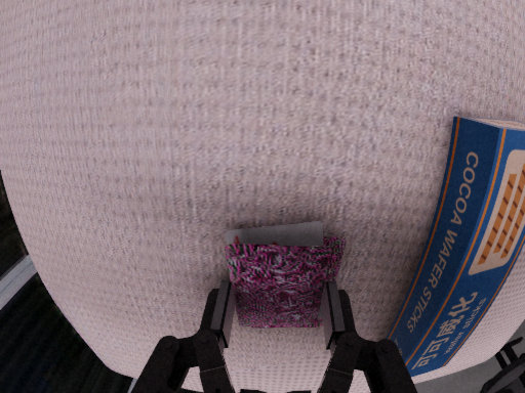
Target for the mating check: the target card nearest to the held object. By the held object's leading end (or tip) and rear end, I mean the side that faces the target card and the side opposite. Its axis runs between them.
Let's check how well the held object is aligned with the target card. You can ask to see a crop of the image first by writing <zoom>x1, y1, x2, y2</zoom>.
<zoom>140, 130, 360, 350</zoom>
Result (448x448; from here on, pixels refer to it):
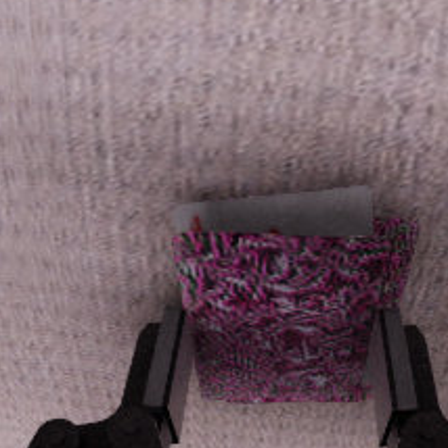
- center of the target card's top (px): (285, 311)
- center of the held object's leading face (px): (283, 329)
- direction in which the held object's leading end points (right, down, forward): [0.02, -0.56, 0.83]
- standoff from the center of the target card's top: 9 mm
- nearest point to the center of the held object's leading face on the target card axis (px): (285, 330)
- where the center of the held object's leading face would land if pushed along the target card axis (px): (283, 310)
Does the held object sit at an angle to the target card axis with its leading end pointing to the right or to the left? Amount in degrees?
left, 1°
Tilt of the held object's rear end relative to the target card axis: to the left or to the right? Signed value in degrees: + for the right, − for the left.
1
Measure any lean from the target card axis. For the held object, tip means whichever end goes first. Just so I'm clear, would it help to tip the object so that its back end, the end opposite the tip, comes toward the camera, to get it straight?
Yes
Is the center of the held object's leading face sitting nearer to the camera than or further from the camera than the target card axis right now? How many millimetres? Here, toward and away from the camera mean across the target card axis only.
0 mm
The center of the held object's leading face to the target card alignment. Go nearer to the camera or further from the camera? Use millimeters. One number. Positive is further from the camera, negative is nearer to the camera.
0
